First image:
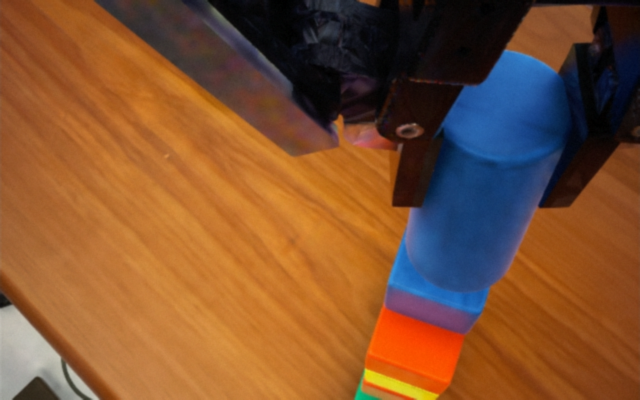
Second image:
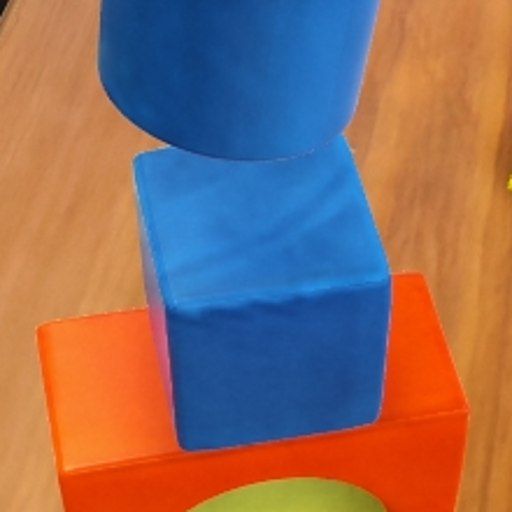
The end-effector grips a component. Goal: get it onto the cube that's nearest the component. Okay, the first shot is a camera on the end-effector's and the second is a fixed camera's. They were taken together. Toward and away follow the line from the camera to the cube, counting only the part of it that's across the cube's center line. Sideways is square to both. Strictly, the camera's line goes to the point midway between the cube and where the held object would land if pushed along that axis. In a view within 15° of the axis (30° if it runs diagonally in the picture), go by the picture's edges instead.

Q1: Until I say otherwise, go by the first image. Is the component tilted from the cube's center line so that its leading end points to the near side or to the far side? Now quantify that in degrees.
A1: 9° to the near side

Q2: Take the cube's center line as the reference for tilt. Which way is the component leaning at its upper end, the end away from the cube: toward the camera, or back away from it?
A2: Back away from it

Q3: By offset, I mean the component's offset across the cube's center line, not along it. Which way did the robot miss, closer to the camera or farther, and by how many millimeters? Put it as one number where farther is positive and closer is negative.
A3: -3.2 mm
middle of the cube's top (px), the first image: (447, 255)
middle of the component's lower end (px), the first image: (459, 243)
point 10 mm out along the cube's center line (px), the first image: (452, 245)
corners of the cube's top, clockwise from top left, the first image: (415, 199), (507, 228), (482, 316), (386, 284)
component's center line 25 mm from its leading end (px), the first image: (474, 196)
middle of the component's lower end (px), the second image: (228, 83)
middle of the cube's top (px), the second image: (258, 210)
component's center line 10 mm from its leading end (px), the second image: (238, 7)
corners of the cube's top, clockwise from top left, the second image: (128, 146), (343, 119), (396, 277), (163, 311)
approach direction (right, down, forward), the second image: [-0.05, 0.55, 0.84]
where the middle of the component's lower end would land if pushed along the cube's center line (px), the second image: (234, 221)
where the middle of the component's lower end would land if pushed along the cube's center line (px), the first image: (449, 267)

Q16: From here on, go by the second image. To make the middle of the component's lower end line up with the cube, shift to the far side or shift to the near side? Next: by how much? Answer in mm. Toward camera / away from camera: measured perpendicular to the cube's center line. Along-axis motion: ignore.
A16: 1.9 mm to the far side
